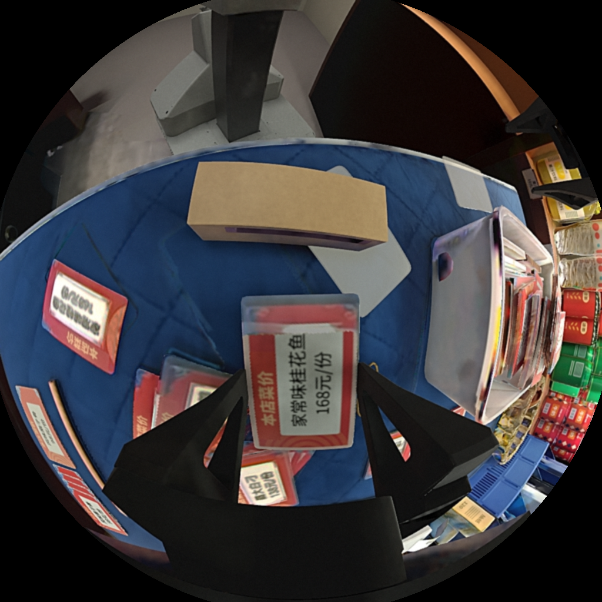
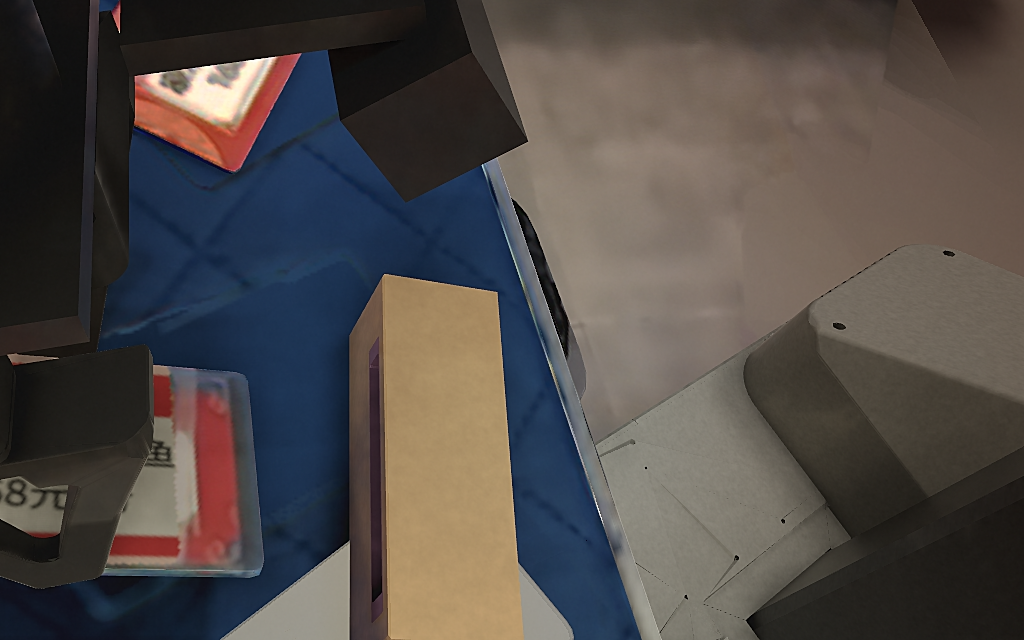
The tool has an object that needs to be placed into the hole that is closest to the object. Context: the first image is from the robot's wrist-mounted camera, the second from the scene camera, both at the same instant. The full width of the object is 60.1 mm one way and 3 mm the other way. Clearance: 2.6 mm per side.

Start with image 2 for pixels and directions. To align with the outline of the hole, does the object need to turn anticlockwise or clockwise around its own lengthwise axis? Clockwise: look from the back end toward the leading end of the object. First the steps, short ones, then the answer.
Across its leading end, its midline runs from [246, 378] to [263, 572]
Matched to the hole, that would run from [252, 363] to [256, 584]
So it's rolled about 13° anticlockwise
Answer: Clockwise

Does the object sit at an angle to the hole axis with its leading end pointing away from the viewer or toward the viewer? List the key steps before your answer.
Leading end at [254, 468]
20 mm back along its center line: [171, 464]
If it were straight, that would be at [170, 460]
The difference has a component of 0.5 px toward the viewer
At about 0.47 px/mm, that's 0.5 / 0.47 = 1.1 mm
Its back end leans asin(1.1 / 20) = 3° that way, so its leading end points away from the viewer
Answer: Away

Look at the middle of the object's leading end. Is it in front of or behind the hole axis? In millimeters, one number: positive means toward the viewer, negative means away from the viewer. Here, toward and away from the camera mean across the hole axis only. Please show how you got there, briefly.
Image 2: leading end at [254, 468], hole at [375, 472]
Image 1: leading end at [299, 294], hole at [301, 234]
Let g be the gap along the axis, d the offset away from image 2's camera, and s the offset downward in image 2
s ≈ 2.1 mm
In image 2 it looks 29.4 mm out along the axis: 0.96 g + 0.27 d = 29.4
In image 1 it looks 0.2 mm across the axis (right is positive): -0.6 d + 0.8 s = 0.2
Solving: g = 29.9 mm, d = 2.5 mm
Answer: -2.5

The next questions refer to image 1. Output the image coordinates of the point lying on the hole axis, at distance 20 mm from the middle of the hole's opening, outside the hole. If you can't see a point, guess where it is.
[300, 274]

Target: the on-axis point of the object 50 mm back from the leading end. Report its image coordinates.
[301, 388]

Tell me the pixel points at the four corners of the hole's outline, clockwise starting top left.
[234, 227], [364, 240], [357, 243], [235, 232]

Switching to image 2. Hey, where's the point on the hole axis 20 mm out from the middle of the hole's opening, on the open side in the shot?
[297, 464]

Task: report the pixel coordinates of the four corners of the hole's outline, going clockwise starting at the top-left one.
[378, 352], [382, 592], [372, 603], [369, 366]

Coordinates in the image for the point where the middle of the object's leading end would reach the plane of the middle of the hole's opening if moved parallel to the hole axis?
[371, 480]

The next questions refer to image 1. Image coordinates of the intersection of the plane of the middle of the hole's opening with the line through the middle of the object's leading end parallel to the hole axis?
[302, 236]
